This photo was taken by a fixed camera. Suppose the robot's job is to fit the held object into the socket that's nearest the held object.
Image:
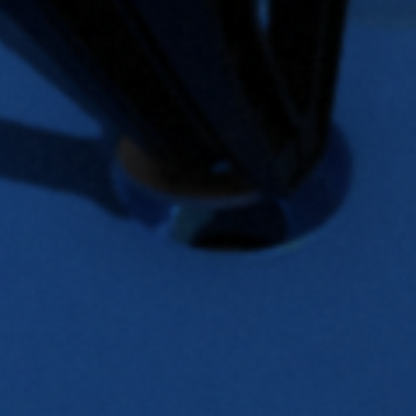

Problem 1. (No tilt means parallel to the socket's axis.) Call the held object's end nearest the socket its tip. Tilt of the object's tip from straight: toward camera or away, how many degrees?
Toward, 12°
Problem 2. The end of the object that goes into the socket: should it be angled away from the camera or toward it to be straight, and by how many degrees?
Away from the camera, 12°
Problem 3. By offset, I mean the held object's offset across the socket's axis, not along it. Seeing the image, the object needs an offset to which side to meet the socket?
The right
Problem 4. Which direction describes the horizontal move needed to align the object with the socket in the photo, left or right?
Right
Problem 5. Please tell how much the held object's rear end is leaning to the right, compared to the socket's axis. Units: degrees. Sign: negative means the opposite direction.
-2
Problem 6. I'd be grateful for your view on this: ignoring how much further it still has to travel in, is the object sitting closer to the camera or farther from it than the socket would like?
closer
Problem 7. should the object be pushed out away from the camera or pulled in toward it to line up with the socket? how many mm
pushed out away from the camera, 4.9 mm
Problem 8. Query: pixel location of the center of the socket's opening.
(232, 159)
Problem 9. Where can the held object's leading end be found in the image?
(214, 155)
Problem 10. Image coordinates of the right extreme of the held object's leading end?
(308, 152)
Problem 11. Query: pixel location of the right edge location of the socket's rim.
(351, 158)
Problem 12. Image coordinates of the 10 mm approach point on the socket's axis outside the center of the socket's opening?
(232, 114)
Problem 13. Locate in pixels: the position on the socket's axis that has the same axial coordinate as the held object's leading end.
(232, 135)
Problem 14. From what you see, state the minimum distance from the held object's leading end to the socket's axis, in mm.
5.7 mm
